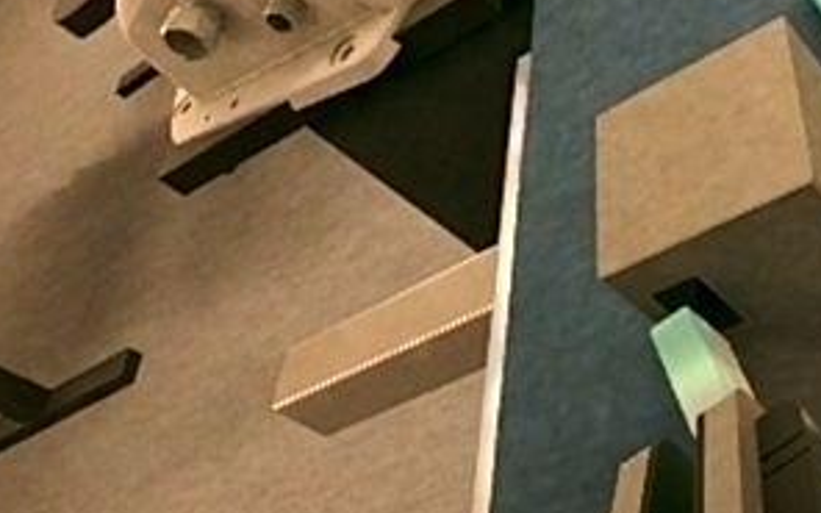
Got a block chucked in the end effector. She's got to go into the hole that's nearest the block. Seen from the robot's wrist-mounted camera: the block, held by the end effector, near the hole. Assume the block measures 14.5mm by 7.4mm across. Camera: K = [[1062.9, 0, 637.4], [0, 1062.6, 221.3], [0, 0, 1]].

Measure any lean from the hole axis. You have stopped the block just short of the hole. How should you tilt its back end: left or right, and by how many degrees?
Left, 16°
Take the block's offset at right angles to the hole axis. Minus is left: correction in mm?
2.0 mm
